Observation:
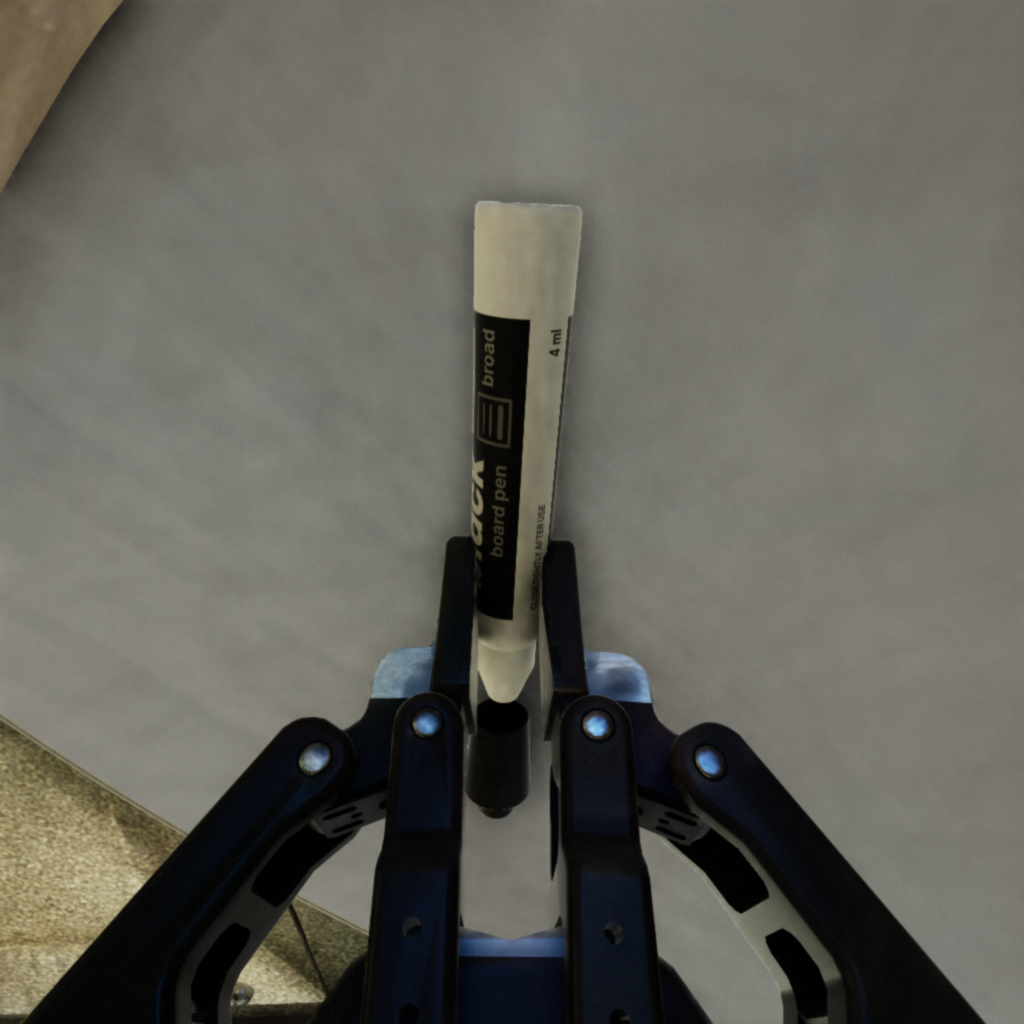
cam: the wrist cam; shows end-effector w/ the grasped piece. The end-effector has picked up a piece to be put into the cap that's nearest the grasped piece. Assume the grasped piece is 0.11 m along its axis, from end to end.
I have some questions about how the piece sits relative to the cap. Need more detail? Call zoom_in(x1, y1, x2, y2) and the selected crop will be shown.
zoom_in(350, 470, 700, 820)
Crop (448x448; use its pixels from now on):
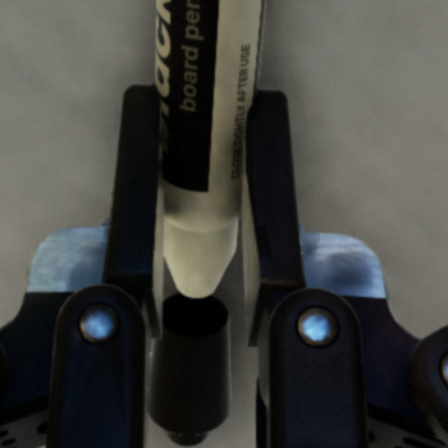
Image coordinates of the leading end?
(196, 283)
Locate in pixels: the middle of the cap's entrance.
(192, 315)
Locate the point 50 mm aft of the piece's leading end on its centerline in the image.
(208, 57)
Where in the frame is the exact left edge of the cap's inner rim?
(157, 313)
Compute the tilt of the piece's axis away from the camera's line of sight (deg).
47°
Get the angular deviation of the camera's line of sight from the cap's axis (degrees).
52°
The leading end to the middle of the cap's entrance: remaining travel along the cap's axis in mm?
10.8 mm
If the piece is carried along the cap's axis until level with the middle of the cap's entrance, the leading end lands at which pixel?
(193, 328)
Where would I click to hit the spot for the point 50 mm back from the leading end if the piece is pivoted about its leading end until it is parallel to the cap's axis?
(209, 42)
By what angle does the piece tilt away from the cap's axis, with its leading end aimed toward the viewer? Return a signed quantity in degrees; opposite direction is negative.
-7
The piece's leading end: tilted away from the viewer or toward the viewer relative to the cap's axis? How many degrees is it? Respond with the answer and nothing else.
Away, 7°
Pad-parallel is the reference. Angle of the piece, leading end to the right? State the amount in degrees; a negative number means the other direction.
-1
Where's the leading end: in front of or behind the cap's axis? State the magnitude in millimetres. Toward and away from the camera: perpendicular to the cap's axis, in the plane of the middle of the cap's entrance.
In front, 4.2 mm
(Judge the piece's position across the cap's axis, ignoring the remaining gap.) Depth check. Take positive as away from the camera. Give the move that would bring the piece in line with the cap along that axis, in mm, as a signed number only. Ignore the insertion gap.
+4.2
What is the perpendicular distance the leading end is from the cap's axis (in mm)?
4.2 mm
